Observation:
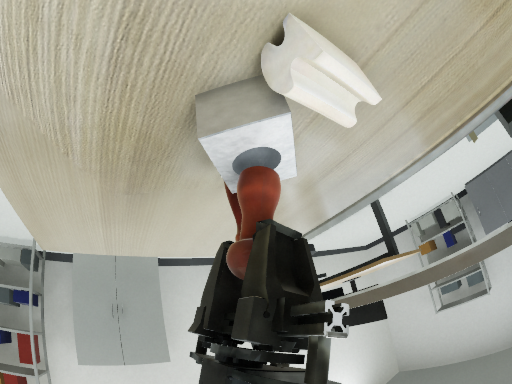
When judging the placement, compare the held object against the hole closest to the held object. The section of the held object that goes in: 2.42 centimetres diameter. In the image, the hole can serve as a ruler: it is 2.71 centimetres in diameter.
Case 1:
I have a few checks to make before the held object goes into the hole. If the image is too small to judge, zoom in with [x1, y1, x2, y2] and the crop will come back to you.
[210, 120, 350, 260]
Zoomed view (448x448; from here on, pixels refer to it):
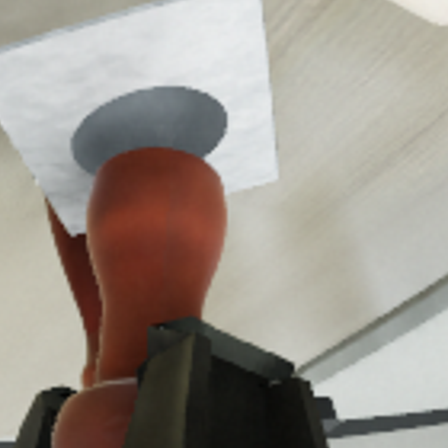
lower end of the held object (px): (158, 186)
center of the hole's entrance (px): (150, 137)
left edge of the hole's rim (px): (72, 156)
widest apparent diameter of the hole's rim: 160 px
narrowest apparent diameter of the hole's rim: 90 px
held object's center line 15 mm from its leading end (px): (154, 259)
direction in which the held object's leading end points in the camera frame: [0.04, -0.84, 0.54]
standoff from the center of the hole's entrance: 4.2 mm
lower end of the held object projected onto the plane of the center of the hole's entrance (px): (153, 166)
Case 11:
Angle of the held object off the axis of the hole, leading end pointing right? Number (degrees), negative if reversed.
12.9
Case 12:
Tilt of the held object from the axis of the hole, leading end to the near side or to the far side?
far side
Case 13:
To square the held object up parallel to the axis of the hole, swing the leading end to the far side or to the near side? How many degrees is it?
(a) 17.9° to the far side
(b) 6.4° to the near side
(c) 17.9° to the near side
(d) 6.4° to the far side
b
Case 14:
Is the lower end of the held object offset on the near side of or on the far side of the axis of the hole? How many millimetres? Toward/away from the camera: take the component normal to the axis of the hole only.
9.2 mm to the far side
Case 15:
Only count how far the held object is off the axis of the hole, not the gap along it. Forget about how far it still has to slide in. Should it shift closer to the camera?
Yes
